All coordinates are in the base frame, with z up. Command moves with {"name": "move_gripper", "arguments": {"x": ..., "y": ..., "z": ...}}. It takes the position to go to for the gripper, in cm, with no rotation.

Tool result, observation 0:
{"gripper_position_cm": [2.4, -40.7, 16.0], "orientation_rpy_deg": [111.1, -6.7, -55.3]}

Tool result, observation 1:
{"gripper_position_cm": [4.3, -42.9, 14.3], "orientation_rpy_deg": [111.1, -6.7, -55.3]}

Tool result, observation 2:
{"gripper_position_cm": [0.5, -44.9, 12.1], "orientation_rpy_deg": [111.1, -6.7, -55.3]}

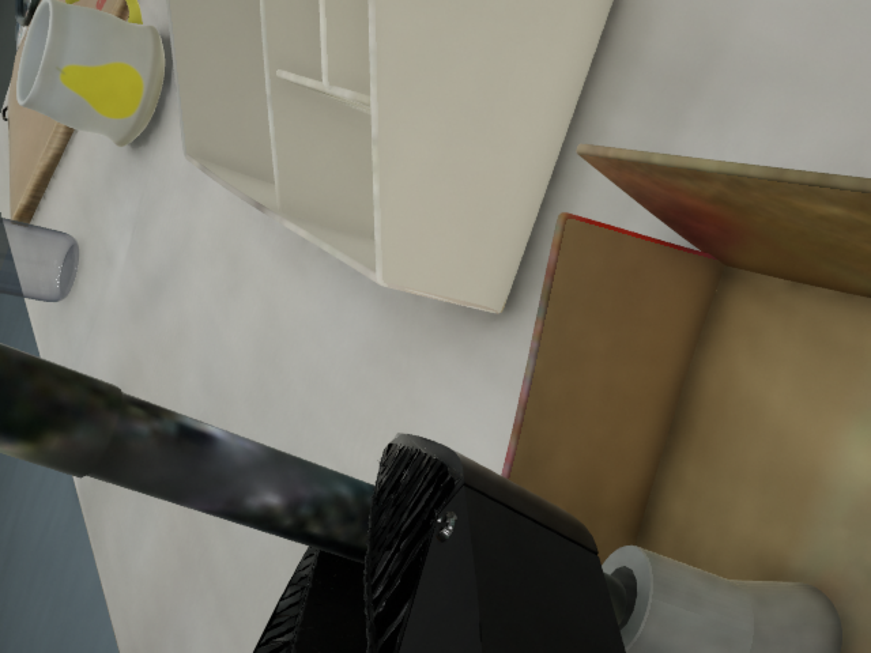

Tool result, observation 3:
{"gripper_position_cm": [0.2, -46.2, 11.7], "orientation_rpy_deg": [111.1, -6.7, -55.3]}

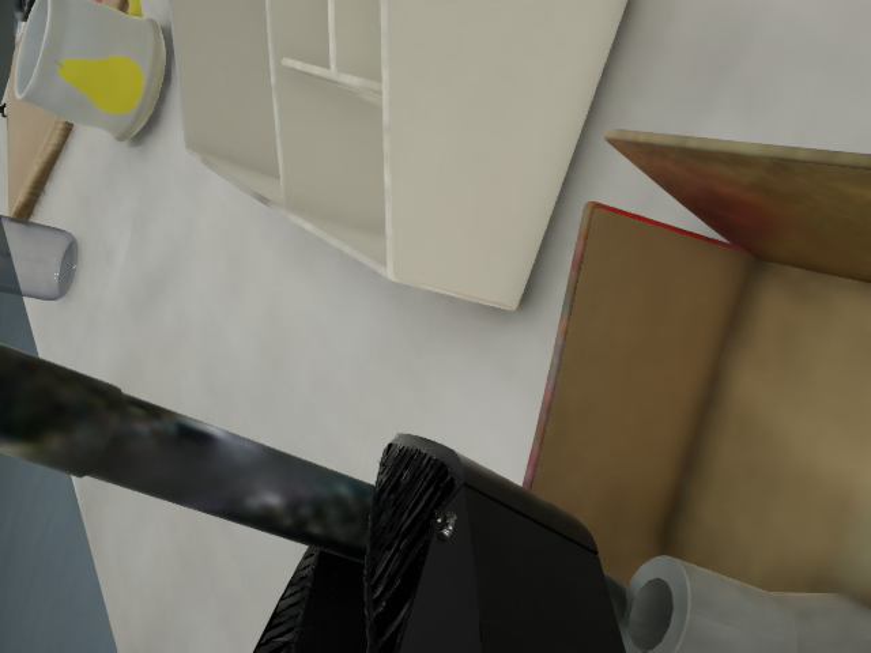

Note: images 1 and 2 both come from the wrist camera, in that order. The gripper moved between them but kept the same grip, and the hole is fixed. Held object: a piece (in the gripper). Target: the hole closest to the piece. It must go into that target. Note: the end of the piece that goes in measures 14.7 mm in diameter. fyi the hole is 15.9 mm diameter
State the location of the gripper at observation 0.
[2.4, -40.7, 16.0]
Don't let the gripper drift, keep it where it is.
{"name": "move_gripper", "arguments": {"x": 0.2, "y": -46.2, "z": 11.7}}
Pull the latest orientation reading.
[111.1, -6.7, -55.3]
